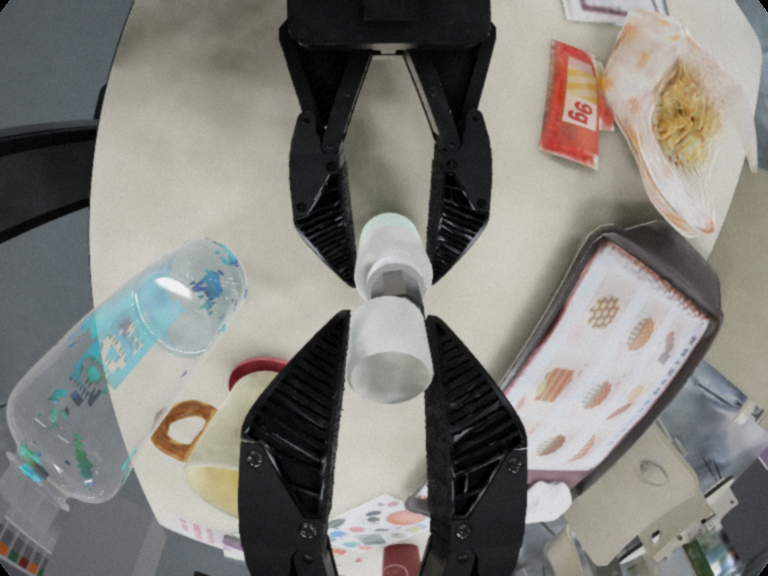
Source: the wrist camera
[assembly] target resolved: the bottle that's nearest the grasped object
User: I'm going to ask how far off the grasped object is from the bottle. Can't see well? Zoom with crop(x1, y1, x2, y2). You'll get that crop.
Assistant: crop(300, 240, 440, 380)
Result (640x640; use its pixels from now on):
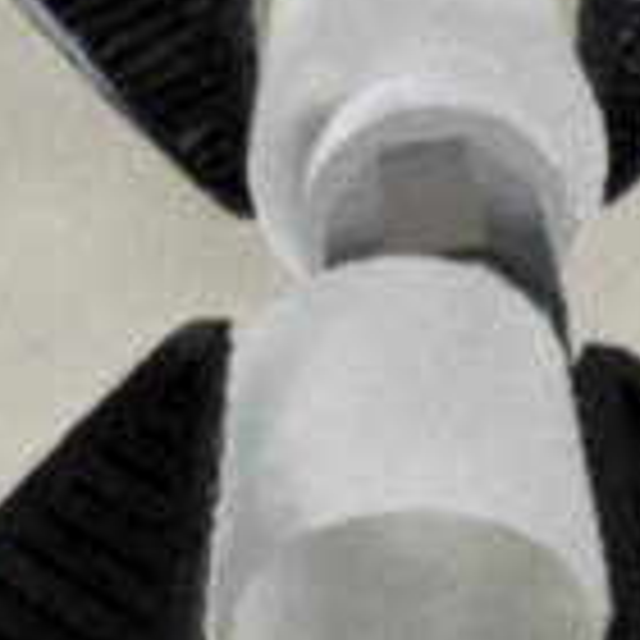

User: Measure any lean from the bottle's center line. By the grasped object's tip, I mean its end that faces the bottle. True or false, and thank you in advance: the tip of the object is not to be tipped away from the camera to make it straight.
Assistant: False

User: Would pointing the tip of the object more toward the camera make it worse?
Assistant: Yes

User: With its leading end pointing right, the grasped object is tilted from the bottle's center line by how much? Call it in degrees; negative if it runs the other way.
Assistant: 0

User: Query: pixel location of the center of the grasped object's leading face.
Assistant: (400, 397)

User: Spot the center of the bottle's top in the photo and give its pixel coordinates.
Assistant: (450, 358)

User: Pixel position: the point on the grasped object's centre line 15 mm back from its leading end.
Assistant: (406, 524)

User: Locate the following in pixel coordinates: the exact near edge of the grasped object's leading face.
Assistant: (386, 255)

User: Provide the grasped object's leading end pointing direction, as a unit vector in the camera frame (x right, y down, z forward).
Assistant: [-0.02, -0.52, 0.85]

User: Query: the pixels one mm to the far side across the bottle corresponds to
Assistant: 10.2

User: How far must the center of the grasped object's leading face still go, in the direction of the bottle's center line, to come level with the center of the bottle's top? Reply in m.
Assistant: 0.006 m

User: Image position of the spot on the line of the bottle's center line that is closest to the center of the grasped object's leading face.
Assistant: (454, 397)

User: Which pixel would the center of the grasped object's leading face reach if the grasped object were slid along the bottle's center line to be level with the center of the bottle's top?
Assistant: (398, 357)
